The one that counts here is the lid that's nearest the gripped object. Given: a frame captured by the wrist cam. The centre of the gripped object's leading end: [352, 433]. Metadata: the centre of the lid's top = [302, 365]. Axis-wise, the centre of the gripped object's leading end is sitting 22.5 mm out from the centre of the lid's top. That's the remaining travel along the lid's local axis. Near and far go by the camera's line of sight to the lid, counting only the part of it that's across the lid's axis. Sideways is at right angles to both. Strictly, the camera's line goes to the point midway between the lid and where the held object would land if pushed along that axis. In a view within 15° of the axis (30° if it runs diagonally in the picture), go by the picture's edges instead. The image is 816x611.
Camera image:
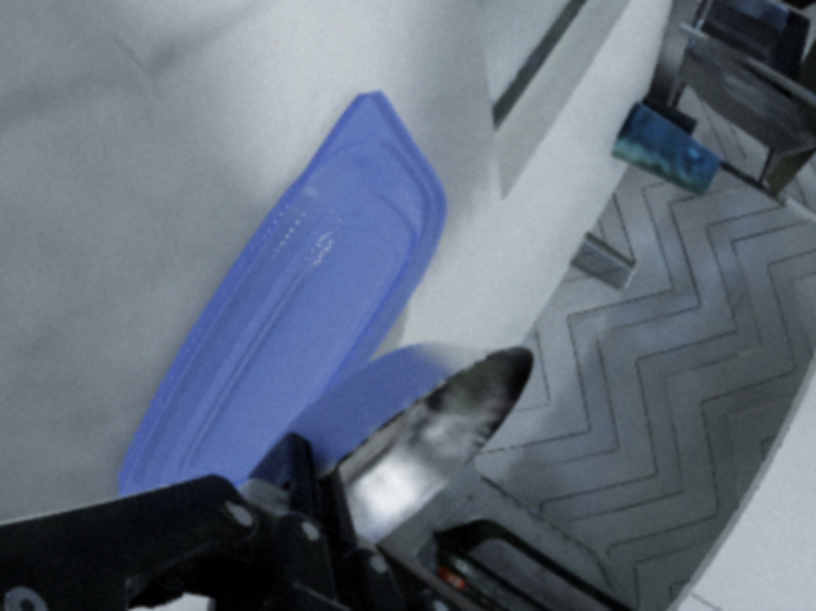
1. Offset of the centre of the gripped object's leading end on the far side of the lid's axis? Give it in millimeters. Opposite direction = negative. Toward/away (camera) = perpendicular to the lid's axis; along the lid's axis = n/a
26.2
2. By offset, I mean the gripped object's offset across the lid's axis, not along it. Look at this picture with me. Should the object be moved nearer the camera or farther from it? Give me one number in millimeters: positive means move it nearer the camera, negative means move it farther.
+26.2 mm
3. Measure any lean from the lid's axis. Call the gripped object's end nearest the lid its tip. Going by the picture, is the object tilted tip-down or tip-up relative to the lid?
tip-up
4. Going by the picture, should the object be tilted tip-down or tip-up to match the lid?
tip-down
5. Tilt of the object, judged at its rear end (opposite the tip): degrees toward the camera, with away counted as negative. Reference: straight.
7°
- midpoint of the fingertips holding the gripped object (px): [291, 465]
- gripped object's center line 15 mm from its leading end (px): [377, 462]
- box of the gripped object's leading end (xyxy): [245, 340, 445, 510]
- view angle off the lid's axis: 67 degrees
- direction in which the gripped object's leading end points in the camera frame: [-0.62, -0.57, 0.54]
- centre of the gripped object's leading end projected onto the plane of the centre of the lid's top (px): [308, 398]
